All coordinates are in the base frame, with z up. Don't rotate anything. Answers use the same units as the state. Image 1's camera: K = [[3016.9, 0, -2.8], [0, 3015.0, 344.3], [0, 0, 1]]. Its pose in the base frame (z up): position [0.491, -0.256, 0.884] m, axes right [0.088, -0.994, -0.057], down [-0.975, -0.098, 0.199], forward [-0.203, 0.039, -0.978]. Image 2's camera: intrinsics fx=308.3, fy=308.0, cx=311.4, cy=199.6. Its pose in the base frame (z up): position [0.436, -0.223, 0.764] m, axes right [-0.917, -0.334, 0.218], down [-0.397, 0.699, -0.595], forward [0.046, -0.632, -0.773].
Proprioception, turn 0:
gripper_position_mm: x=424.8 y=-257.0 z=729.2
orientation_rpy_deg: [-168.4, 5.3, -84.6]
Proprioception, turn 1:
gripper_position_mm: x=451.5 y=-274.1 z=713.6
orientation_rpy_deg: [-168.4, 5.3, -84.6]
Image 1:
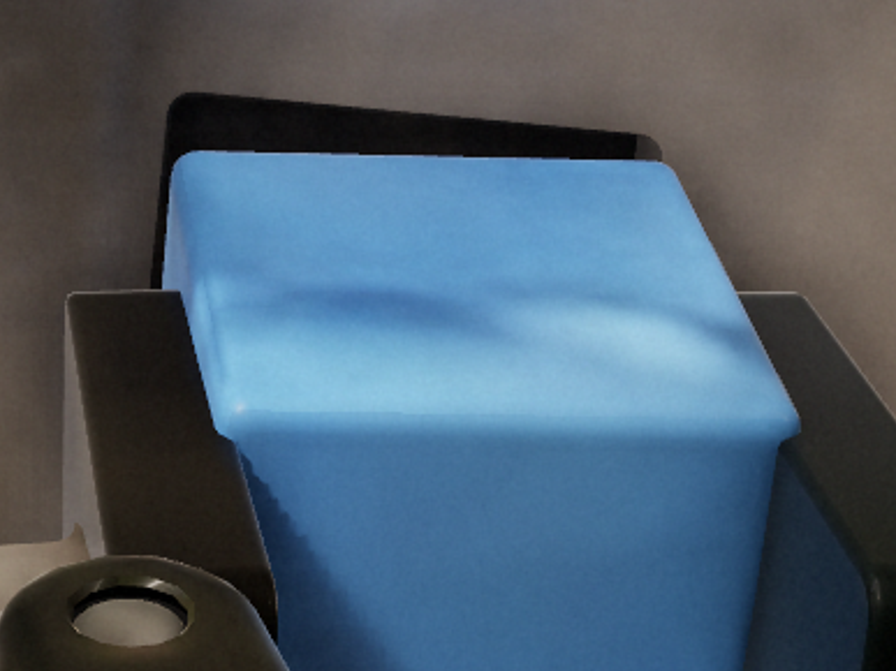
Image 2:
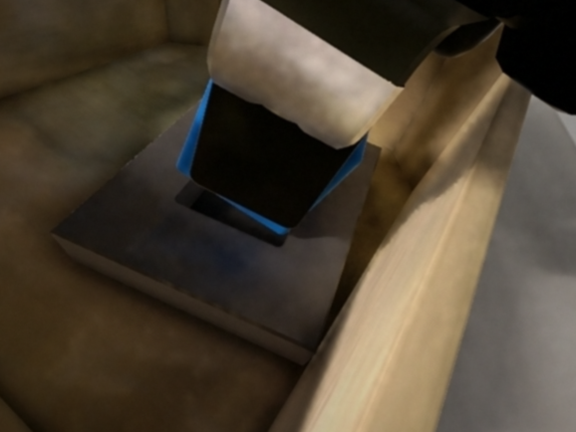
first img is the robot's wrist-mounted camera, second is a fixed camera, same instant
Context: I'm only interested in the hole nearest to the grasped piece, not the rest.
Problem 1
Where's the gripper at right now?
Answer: x=451.5 y=-274.1 z=713.6

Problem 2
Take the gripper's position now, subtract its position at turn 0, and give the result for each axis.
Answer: x=26.7 y=-17.1 z=-15.6
